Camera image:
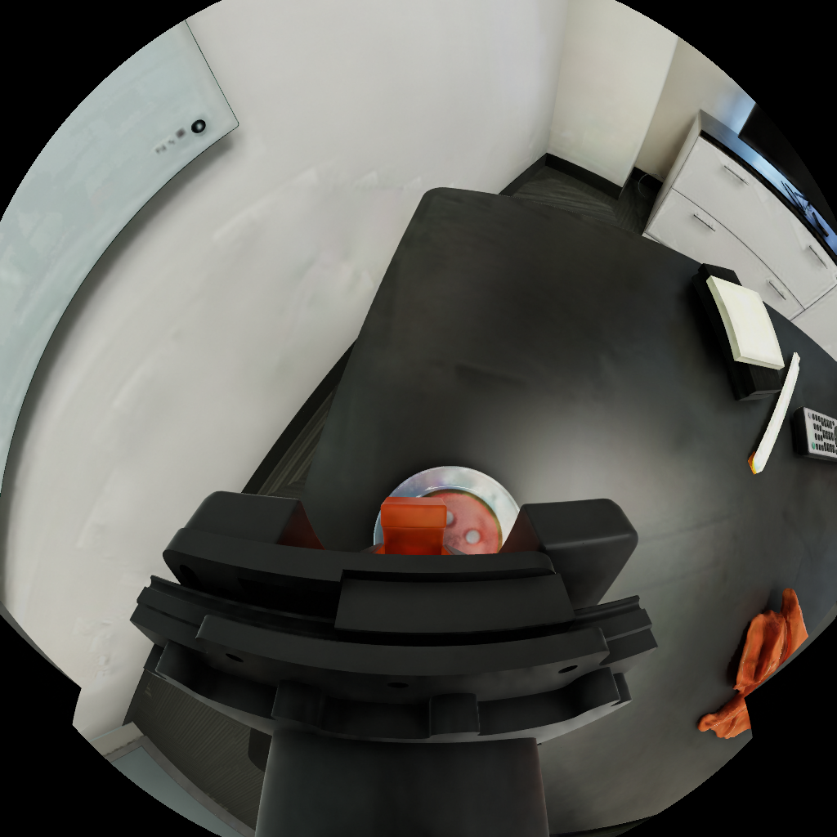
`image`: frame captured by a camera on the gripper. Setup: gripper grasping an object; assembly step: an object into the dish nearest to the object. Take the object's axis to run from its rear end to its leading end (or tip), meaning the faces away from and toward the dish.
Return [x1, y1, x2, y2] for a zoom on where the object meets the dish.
[200, 260, 590, 650]
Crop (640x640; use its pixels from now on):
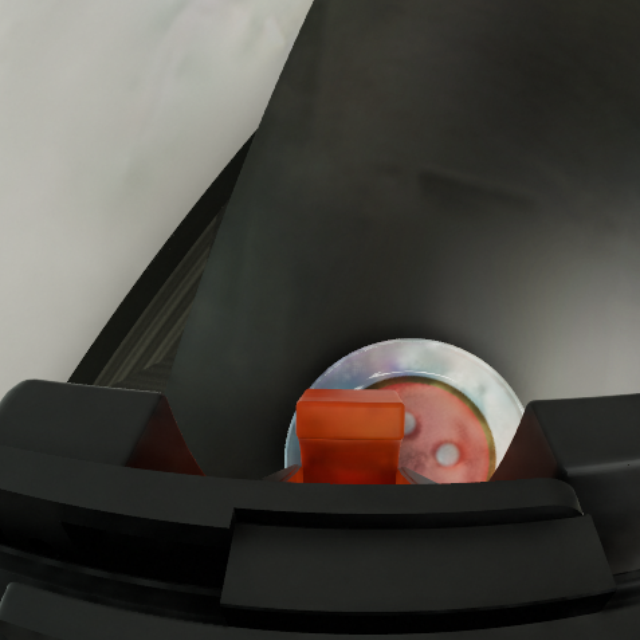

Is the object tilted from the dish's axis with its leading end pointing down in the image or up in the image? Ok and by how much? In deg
up, 9°

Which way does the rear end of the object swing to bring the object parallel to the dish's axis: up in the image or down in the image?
up

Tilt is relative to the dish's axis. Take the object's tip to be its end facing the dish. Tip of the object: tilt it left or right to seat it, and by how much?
Right by 7°

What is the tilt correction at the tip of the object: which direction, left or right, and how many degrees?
Right, 7°

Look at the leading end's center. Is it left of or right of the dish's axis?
left

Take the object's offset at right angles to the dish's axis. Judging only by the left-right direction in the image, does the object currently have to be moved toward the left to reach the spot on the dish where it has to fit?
No

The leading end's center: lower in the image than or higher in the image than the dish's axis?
lower

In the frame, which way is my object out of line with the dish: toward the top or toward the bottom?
bottom
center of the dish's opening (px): [408, 464]
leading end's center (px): [349, 477]
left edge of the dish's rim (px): [288, 462]
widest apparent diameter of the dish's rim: 241 px
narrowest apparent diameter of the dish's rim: 232 px
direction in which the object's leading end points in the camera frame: [-0.01, 0.12, 0.99]

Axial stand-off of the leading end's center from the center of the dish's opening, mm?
Hard to tell from nearly end-on: probably 3 to 22 mm. A look from the side would help.
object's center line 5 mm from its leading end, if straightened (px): [347, 480]
